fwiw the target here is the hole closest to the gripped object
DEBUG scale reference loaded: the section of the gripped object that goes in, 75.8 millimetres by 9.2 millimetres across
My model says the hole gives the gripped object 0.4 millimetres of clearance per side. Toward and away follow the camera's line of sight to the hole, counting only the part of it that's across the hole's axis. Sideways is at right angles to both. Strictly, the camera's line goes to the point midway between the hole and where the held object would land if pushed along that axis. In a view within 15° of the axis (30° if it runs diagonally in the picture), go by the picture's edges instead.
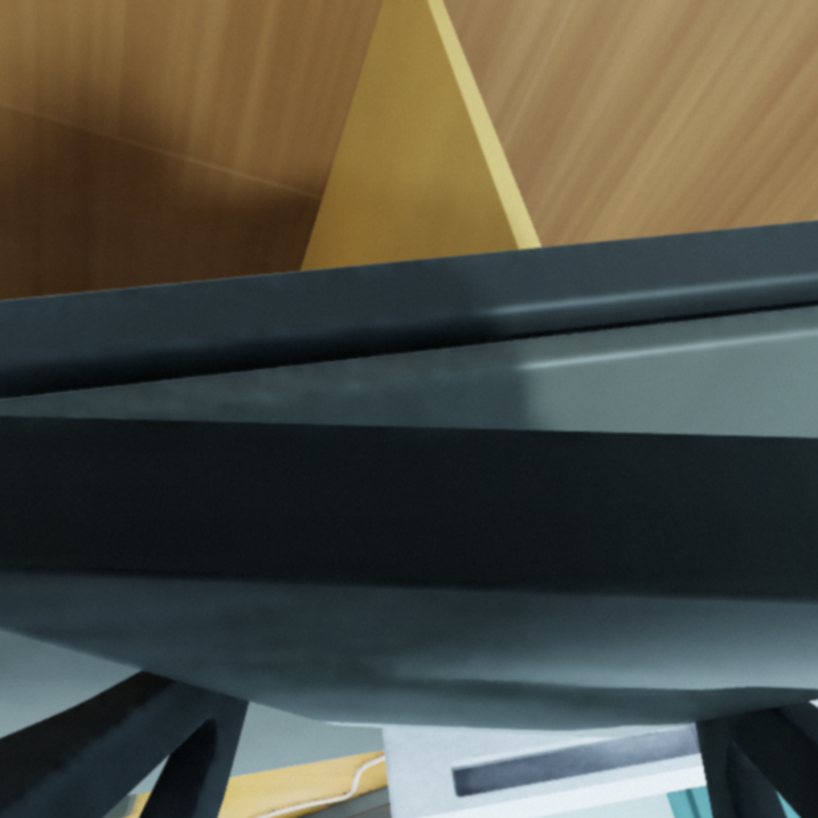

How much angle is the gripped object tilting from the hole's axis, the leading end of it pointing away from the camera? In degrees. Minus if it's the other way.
+14
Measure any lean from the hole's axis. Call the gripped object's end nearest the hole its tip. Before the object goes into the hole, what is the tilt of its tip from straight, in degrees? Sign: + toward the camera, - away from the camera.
-14°
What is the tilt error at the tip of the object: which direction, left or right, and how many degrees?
Left, 4°
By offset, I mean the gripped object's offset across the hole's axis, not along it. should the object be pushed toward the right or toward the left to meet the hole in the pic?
toward the right
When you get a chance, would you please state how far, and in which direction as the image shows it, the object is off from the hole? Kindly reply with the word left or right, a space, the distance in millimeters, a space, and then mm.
left 31.8 mm
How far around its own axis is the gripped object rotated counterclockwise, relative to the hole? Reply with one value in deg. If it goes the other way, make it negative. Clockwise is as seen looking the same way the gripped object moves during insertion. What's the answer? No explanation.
-12
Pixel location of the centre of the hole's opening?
(581, 756)
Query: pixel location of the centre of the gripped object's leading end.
(472, 713)
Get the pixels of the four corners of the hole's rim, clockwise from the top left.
(449, 761), (699, 717), (712, 751), (455, 798)
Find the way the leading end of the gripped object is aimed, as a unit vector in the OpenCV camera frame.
[0.03, 0.38, 0.92]
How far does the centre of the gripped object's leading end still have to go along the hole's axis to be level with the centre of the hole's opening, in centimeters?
2.59 cm
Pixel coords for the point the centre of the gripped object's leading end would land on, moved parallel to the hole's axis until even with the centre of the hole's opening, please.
(470, 742)
